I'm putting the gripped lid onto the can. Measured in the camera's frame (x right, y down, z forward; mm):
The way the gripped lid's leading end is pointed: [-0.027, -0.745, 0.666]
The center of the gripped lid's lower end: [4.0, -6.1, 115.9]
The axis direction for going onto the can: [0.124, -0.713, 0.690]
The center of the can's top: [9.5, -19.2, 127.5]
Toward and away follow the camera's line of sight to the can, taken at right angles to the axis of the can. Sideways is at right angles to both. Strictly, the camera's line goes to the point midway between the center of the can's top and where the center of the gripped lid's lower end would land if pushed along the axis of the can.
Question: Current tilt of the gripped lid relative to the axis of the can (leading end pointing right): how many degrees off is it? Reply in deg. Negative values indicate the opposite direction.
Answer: -9
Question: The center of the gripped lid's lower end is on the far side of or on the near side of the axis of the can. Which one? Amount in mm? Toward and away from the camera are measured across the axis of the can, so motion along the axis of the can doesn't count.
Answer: 1 mm to the far side
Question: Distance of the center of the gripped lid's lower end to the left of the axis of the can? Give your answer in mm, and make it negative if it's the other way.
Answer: 3
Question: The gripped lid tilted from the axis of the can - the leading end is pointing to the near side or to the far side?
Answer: near side
